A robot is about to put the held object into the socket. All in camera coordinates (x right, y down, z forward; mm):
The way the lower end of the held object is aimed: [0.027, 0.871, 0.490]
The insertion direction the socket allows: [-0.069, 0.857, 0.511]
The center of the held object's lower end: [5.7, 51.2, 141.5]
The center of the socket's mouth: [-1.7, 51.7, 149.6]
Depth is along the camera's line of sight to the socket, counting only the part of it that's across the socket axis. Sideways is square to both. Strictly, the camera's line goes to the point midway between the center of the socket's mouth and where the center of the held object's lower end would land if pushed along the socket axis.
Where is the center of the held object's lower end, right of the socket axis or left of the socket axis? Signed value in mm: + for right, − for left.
+8

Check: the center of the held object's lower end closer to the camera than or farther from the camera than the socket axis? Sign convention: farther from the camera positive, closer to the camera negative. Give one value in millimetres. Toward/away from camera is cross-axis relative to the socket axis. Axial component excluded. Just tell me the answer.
-6

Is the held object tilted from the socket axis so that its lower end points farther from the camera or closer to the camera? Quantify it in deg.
1 degree closer

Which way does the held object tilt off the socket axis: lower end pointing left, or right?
Right
